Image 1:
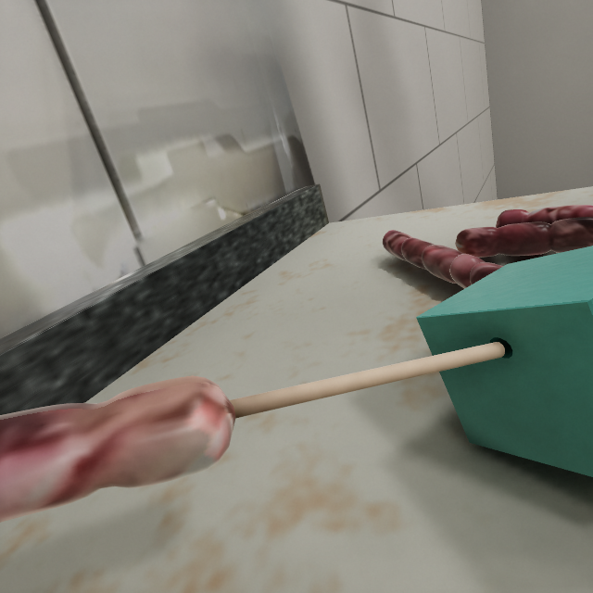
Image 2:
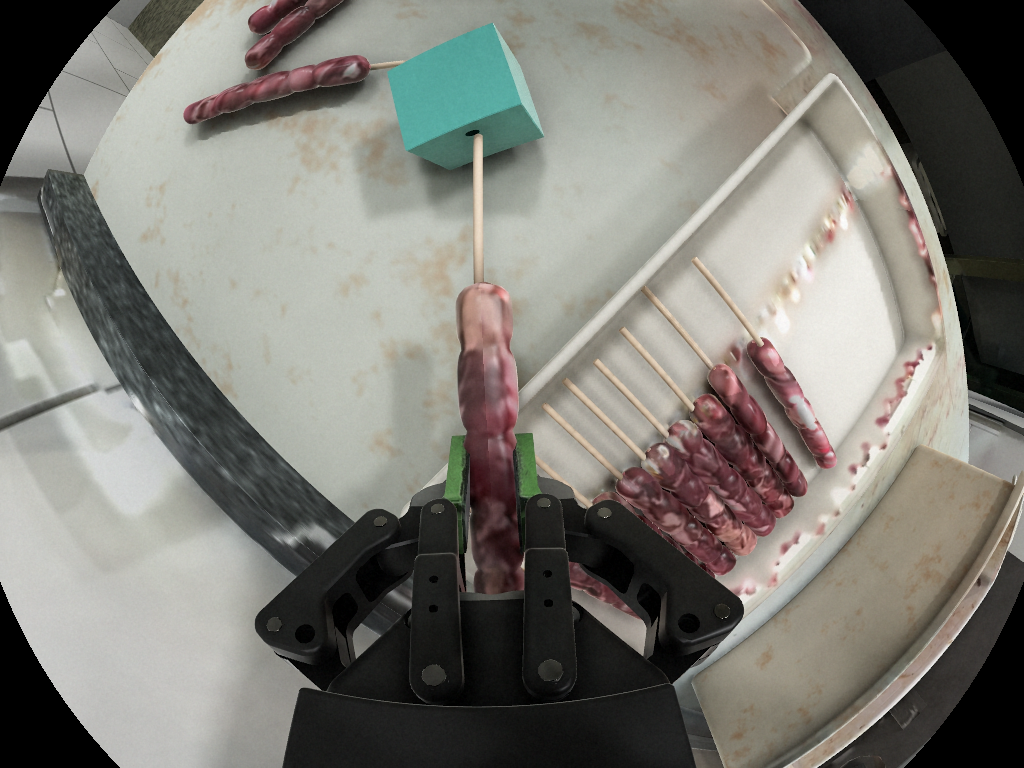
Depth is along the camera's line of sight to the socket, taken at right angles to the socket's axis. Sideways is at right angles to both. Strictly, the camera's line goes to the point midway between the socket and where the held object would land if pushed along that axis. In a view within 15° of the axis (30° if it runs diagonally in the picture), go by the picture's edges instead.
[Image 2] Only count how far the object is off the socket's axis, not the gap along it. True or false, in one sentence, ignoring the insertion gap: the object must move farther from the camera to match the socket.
True, it must move farther from the camera.

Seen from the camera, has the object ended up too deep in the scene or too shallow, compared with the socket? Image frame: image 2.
Too shallow

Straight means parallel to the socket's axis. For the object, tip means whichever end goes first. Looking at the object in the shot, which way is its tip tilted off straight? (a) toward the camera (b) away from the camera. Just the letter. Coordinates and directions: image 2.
b

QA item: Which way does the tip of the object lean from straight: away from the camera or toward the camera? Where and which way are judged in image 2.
The tip leans 12° away from the camera.

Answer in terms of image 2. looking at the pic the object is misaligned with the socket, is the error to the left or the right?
to the right

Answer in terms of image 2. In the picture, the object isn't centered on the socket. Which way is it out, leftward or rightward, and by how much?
Rightward, 2.2 mm

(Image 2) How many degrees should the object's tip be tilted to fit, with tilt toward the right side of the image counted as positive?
-12°

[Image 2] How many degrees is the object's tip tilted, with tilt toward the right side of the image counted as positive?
12°

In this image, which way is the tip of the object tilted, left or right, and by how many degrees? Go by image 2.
Right, 12 degrees
